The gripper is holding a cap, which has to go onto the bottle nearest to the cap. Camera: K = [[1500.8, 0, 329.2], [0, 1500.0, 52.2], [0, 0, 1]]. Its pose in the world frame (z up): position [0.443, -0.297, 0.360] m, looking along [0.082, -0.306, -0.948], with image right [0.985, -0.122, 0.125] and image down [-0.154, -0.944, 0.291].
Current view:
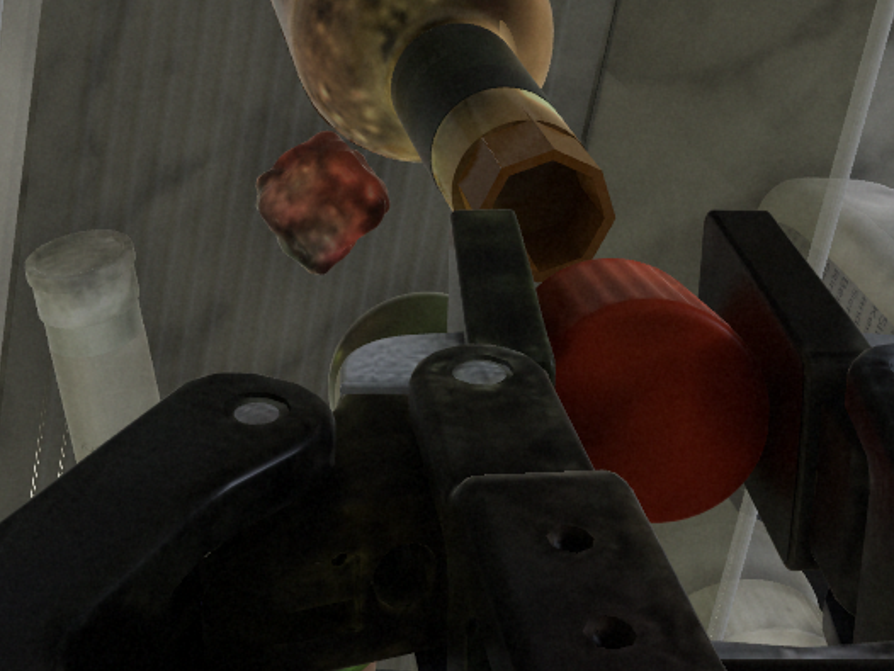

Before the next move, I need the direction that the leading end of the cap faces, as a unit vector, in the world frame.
[0.09, -0.18, -0.98]
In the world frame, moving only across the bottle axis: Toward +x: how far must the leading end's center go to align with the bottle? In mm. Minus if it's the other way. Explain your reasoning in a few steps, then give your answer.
Move to the right ≈ 2.4 mm, along [0.99, -0.12, 0.00]
Move toward the bottom of the picture ≈ -1.0 mm, along [-0.12, -0.99, 0.00]
x: 2.4 × 0.99 + -1.0 × -0.12 = 2.5 mm
Final answer: 2.5
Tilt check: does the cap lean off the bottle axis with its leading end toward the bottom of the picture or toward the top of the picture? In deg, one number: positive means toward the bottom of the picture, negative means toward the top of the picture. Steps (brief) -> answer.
Leading end at (611, 358)
20 mm back along its center line: (652, 428)
If it were straight, that would be at (674, 459)
The difference has a component of 30.9 px toward the top of the picture
At about 9.21 px/mm, that's 30.9 / 9.21 = 3.4 mm
Its back end leans asin(3.4 / 20) = 10° that way, so its leading end points toward the bottom of the picture
Final answer: 10
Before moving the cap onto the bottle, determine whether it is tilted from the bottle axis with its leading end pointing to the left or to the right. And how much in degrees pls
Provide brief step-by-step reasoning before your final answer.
Leading end at (611, 358)
20 mm back along its center line: (652, 428)
If it were straight, that would be at (674, 459)
The difference has a component of 22.2 px to the left
At about 10.12 px/mm, that's 22.2 / 10.12 = 2.2 mm
Its back end leans asin(2.2 / 20) = 6° that way, so its leading end points to the right
Final answer: 6 degrees right
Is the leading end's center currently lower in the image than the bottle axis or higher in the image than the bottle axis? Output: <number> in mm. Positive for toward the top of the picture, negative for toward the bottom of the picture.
-1.0
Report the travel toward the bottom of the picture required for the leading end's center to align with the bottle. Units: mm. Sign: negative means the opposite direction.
-1.0
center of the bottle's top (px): (545, 217)
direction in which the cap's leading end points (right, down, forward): [-0.01, -0.13, 0.99]
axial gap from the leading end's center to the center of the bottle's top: 36.2 mm
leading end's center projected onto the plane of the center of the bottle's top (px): (527, 225)
